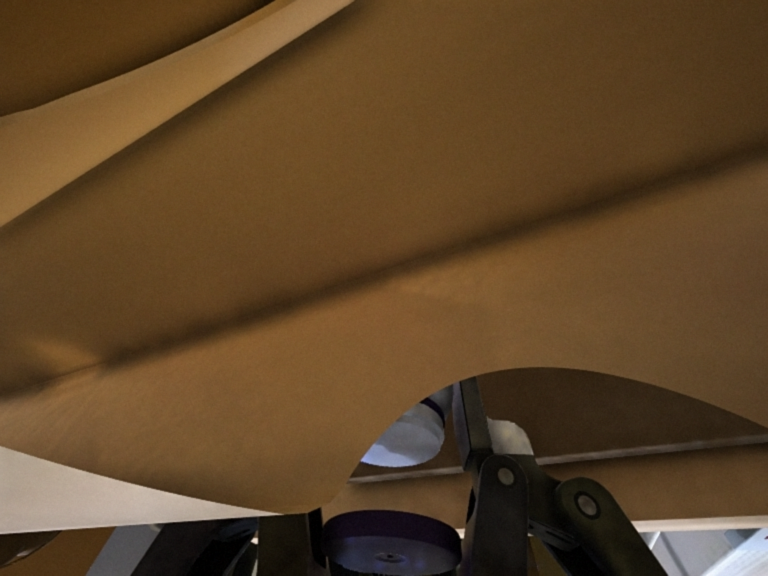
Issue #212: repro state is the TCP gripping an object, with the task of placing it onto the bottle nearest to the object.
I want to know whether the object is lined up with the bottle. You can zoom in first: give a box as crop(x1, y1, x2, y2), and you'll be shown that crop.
crop(290, 346, 520, 576)
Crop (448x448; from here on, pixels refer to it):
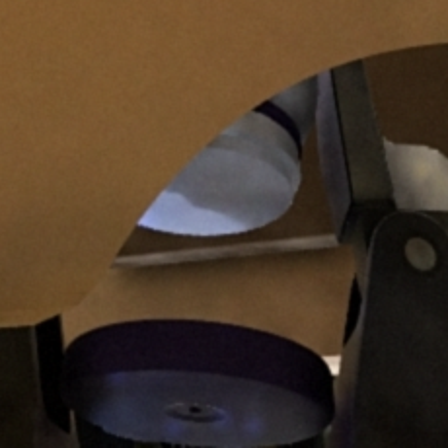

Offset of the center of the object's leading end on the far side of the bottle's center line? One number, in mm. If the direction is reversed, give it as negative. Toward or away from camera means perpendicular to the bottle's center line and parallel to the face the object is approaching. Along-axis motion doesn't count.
3.1

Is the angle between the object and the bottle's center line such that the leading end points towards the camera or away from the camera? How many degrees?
3° away

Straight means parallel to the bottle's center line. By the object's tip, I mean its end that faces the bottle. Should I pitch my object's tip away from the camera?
No.

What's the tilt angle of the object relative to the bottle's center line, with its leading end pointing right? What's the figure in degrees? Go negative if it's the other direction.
0

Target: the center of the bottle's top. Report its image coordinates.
(194, 196)

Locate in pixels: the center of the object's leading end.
(194, 368)

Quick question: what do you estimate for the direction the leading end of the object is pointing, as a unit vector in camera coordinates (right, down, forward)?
[0.06, -0.56, 0.82]

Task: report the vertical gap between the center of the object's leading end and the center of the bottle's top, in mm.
22.8

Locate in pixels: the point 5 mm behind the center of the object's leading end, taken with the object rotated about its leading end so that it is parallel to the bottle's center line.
(192, 415)

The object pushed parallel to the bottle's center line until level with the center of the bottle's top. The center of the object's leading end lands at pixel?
(198, 204)

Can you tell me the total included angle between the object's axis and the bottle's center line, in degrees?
3
